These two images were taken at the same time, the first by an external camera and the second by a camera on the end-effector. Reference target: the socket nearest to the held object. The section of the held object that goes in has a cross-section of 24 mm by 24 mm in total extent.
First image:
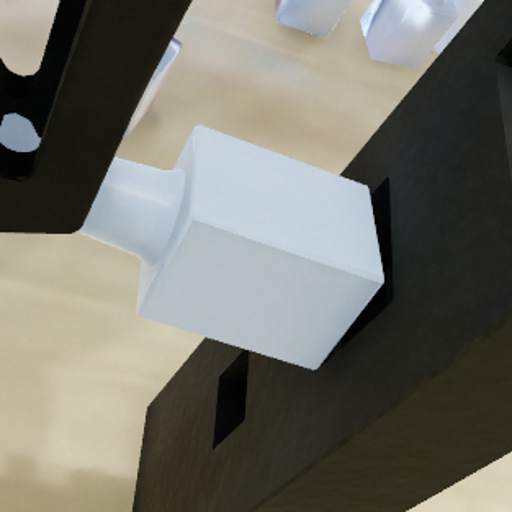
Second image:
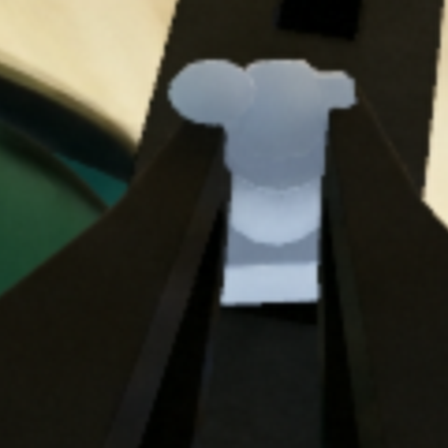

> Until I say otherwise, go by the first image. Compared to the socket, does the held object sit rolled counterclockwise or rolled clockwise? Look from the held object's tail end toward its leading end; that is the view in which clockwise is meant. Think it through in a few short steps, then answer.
Across its leading end, its midline runs from (311,321) to (378,230)
Matched to the socket, that would run from (311,309) to (379,242)
So it's rolled about 13° counterclockwise
Answer: counterclockwise

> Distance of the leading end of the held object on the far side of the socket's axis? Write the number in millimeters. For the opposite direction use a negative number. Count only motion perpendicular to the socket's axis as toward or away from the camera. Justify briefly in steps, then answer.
The first image: leading end at (343,278), socket at (354,272)
The second image: leading end at (272,239), socket at (272,251)
Let g be the gap along the axis, d the offset away from the first image's camera, and s the offset downward in the first image
s ≈ 1.4 mm
In the first image it looks 1.4 mm out along the axis: 0.92 g + 0.4 d = 1.4
In the second image it looks 0.2 mm across the axis (right is positive): 0.76 d - 0.65 s = 0.2
Solving: g = 0.9 mm, d = 1.5 mm
Answer: 1.5

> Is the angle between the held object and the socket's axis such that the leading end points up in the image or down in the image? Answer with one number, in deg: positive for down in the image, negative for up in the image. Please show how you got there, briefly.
Leading end at (343,278)
30 mm back along its center line: (182,223)
If it were straight, that would be at (181,228)
The difference has a component of 5.0 px up in the image
At about 6.09 px/mm, that's 5.0 / 6.09 = 0.8 mm
Its tail end leans asin(0.8 / 30) = 2° that way, so its leading end points down in the image
Answer: 2

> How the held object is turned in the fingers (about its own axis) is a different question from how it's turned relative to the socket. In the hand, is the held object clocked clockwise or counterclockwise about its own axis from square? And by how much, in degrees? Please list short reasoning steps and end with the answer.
Across its leading end, its midline runs from (311,321) to (378,230)
Square in the fingers, that would run from (311,316) to (379,235)
So it's rolled about 6° counterclockwise
Answer: 6° counterclockwise

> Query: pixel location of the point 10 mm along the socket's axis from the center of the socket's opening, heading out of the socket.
(301,256)

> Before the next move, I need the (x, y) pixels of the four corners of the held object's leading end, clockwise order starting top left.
(370,184), (387,281), (316,373), (308,275)

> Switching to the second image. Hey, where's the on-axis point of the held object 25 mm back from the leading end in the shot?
(274,204)

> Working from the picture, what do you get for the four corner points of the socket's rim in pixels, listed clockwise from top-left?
(218,177), (350,199), (329,327), (190,303)

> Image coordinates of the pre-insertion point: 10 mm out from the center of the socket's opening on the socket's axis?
(271,238)

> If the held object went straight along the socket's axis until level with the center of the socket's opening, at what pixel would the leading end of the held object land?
(273,240)

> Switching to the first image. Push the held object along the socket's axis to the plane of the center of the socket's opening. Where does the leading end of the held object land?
(348,279)

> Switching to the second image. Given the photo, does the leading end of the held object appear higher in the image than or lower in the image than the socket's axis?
higher

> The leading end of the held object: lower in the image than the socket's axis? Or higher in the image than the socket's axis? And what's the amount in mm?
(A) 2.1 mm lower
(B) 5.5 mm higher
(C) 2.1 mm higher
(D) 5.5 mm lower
C
